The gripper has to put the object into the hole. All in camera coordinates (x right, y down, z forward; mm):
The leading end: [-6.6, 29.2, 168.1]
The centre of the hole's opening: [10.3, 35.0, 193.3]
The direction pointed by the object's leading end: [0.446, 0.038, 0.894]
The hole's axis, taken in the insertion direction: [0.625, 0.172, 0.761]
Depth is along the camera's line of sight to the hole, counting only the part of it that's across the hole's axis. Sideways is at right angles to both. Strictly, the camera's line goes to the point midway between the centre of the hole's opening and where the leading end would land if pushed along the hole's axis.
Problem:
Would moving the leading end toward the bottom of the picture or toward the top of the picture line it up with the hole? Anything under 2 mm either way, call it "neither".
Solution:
neither

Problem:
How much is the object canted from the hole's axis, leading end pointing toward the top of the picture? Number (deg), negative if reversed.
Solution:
8.3

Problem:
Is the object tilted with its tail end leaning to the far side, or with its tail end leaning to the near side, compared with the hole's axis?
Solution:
Near side

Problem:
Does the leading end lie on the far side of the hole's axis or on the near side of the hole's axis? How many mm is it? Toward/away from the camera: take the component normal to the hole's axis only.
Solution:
3 mm to the near side
